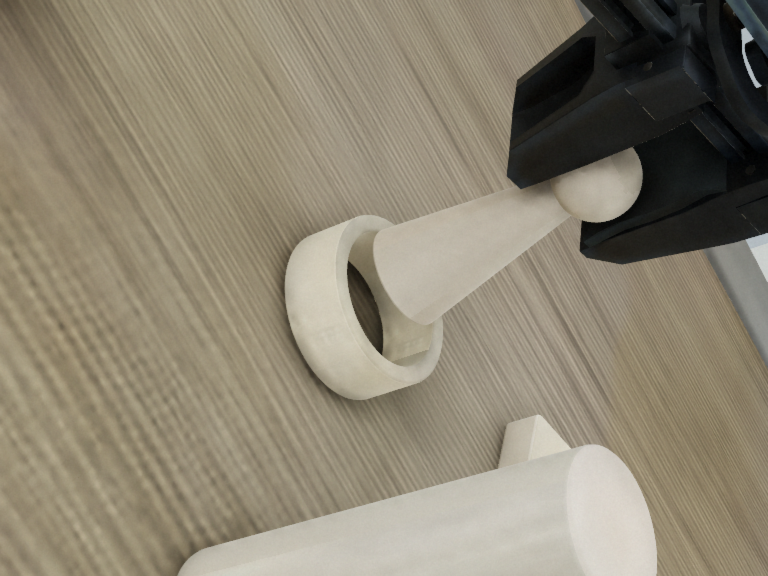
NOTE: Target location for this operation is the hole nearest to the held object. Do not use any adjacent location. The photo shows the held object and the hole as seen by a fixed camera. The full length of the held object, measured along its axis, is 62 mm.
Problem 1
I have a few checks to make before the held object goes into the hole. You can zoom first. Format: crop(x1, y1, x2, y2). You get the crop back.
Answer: crop(230, 0, 690, 460)
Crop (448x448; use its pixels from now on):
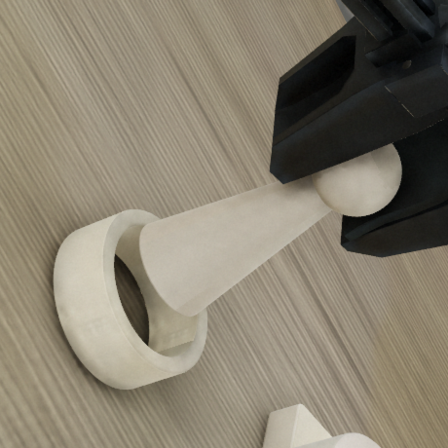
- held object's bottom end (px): [169, 270]
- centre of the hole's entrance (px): [158, 290]
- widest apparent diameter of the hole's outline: 137 px
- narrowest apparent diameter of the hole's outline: 73 px
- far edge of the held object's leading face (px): [190, 263]
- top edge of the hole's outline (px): [134, 225]
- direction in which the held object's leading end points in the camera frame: [-0.79, 0.42, 0.45]
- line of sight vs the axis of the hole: 58 degrees
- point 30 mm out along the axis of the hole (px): [262, 253]
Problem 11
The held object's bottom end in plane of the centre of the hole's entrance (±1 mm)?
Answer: no
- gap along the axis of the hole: 5 mm
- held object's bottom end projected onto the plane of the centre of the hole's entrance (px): [151, 276]
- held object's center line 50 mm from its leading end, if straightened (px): [351, 204]
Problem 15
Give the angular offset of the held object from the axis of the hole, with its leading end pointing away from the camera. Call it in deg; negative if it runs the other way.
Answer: -5
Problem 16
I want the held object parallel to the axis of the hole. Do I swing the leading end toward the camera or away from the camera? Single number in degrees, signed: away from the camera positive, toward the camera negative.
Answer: 5
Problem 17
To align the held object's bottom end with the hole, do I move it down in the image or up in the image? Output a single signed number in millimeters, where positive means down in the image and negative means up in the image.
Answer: 4
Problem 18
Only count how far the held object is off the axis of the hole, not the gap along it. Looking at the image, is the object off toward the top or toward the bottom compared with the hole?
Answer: It's off toward the top of the image.
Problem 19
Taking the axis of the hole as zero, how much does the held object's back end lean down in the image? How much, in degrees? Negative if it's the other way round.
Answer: -7
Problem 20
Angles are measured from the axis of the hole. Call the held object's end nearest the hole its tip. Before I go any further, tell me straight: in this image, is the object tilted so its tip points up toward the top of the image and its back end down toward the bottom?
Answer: No
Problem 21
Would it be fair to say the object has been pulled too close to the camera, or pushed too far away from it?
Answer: pulled
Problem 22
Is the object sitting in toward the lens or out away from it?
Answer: in
